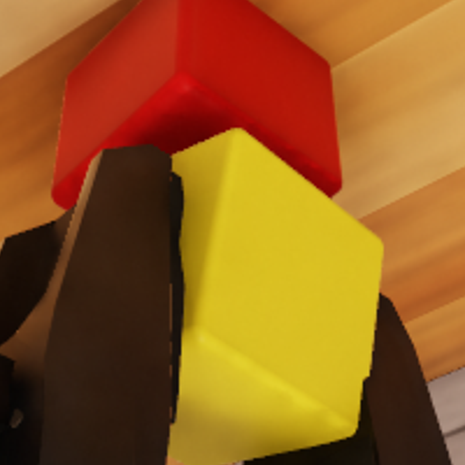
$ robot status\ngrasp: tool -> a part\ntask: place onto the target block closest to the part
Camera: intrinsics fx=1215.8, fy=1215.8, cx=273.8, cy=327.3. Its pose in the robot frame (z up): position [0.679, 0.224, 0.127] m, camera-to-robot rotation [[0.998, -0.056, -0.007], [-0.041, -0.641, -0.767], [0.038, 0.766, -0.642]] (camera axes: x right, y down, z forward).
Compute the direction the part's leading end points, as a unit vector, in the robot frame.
[0.18, 0.20, -0.96]

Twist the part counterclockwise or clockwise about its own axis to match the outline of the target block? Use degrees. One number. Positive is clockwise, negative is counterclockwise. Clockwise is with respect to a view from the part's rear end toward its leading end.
-6

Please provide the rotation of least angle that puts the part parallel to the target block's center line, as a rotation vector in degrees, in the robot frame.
[-12, 10, 0]

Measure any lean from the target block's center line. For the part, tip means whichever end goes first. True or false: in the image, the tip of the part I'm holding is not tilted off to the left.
True

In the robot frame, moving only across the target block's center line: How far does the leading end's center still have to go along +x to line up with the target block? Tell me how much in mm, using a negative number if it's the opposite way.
-5.1

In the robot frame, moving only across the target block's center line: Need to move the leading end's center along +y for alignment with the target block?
No

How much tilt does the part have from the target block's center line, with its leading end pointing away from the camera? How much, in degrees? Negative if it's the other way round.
-13

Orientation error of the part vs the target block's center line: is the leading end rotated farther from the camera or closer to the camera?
Closer

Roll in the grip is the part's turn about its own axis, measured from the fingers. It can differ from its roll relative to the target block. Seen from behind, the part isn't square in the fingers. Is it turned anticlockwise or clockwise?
clockwise

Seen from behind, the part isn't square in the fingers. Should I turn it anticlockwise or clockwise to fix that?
anticlockwise

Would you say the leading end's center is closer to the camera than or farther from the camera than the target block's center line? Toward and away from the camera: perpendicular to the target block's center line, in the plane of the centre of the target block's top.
Closer
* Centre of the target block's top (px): (197, 198)
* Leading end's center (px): (233, 215)
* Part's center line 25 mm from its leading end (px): (203, 383)
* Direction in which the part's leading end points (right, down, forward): [0.13, -0.88, 0.46]
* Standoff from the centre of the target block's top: 6.1 mm
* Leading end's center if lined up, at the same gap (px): (196, 229)
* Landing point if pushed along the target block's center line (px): (232, 184)
